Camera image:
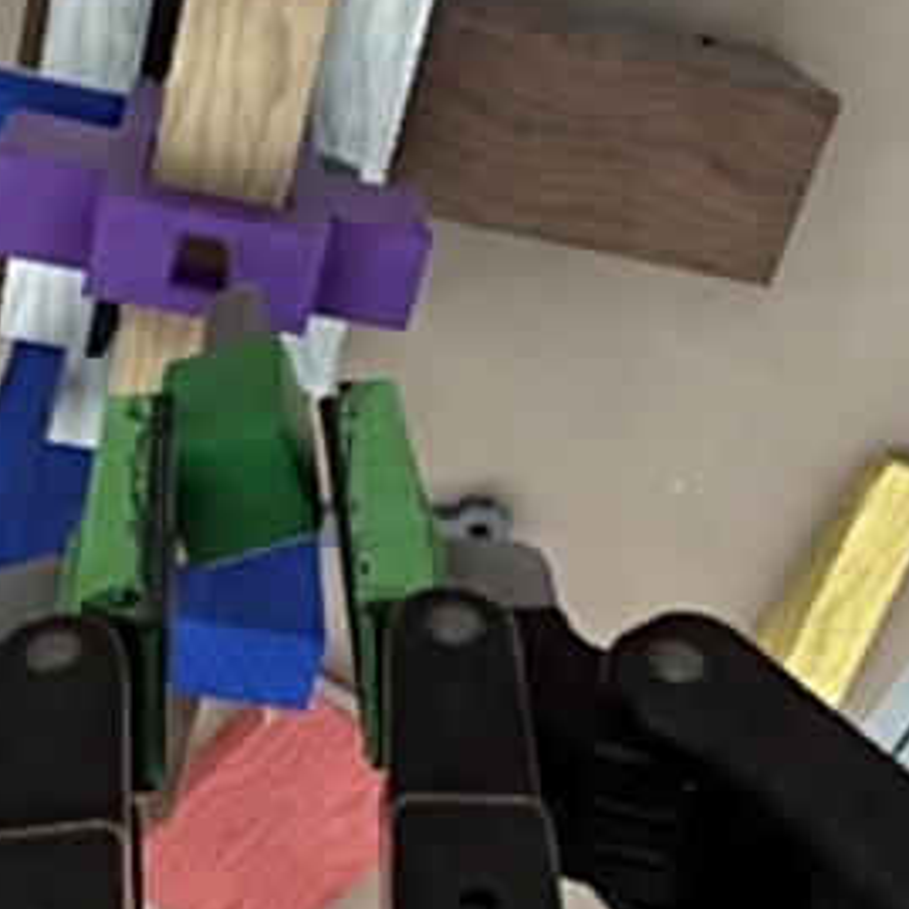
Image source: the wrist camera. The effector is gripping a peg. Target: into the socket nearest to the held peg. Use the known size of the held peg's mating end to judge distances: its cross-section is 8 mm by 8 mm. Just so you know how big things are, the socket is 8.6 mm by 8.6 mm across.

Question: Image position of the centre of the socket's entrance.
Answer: (204, 266)

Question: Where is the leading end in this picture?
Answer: (240, 302)

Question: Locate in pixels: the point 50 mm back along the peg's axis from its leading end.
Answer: (237, 491)

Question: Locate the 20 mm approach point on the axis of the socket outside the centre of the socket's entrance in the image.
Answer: (199, 322)

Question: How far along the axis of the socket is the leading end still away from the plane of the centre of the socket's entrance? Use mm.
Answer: 17 mm

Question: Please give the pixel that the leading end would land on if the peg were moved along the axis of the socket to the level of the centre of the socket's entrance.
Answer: (241, 257)

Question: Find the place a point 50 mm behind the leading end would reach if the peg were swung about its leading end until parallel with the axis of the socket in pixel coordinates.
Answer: (235, 494)

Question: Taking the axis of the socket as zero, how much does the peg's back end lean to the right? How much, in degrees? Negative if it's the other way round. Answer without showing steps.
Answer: 0

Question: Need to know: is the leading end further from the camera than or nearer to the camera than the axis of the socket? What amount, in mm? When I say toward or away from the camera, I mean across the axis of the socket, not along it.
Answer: Nearer, 2 mm

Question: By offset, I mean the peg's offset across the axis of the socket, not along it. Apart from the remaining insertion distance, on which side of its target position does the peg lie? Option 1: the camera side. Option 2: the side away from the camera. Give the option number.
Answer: 1

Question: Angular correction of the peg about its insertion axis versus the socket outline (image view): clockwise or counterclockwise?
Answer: clockwise

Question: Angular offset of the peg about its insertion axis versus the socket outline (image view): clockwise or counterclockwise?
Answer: counterclockwise

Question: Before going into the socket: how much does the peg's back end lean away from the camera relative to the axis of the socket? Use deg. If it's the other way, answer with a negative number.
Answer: 0

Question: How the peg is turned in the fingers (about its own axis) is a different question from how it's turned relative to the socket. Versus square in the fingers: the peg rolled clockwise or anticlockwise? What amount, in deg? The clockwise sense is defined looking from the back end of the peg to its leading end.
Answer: Anticlockwise, 17 degrees

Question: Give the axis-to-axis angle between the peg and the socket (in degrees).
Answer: 0 degrees
